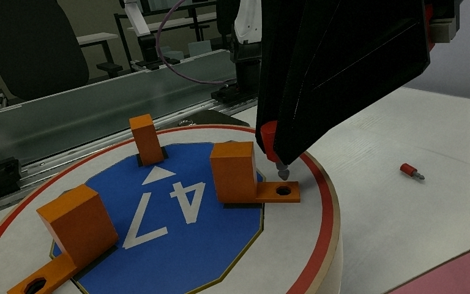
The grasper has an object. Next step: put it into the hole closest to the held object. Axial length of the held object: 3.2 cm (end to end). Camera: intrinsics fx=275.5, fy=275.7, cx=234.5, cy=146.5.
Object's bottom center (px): (285, 179)
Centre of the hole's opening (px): (283, 189)
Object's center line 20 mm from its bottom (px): (277, 147)
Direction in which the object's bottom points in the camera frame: [0.26, 0.84, 0.47]
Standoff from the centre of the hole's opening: 4.5 mm
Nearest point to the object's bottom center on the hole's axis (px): (283, 182)
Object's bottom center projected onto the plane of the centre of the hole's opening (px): (285, 186)
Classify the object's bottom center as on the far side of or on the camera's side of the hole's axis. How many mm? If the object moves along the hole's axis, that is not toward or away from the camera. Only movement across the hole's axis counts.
2.6 mm to the far side
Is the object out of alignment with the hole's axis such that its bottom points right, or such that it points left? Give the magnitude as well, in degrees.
8° right
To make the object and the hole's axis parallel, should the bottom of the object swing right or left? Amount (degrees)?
8° left
